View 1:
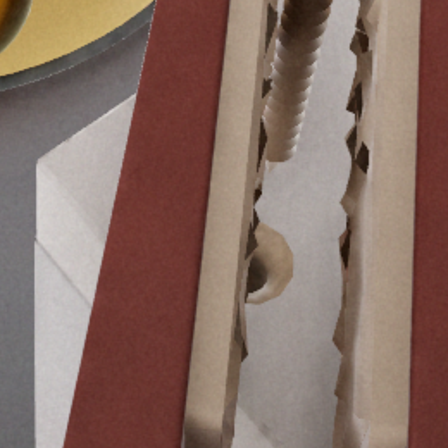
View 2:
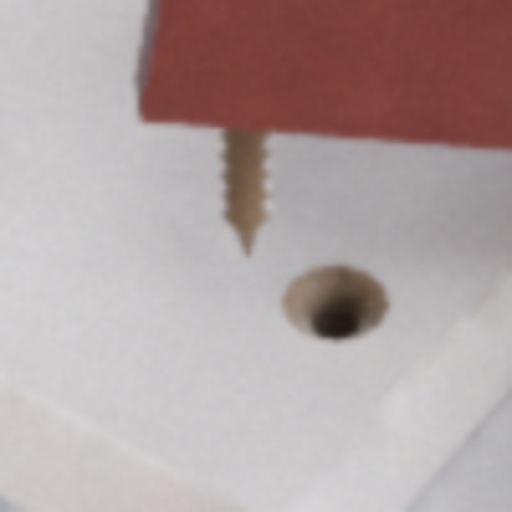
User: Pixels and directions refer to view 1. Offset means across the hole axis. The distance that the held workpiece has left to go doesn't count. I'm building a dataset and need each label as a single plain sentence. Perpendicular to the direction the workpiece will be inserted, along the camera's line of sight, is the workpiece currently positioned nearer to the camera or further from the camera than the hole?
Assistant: It is positioned further from the camera.
